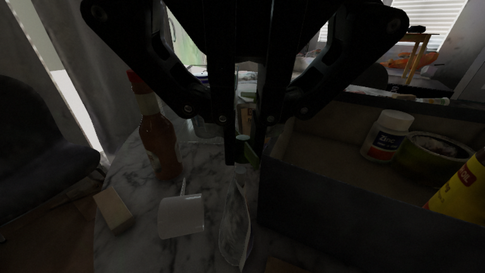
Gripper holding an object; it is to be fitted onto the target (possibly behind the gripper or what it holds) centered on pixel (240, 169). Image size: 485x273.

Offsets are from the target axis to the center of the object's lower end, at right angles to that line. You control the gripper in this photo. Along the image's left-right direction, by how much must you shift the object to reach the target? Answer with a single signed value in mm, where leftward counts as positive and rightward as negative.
+1.6 mm
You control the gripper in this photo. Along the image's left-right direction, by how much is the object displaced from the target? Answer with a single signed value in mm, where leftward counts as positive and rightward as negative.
-1.6 mm
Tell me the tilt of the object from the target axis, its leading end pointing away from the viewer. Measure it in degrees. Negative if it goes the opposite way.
-10
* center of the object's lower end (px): (242, 160)
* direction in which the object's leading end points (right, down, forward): [-0.03, 0.93, 0.38]
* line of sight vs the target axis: 46°
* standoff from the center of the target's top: 10.8 mm
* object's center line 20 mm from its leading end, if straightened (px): (243, 140)
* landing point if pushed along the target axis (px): (242, 169)
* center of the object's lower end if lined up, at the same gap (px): (240, 160)
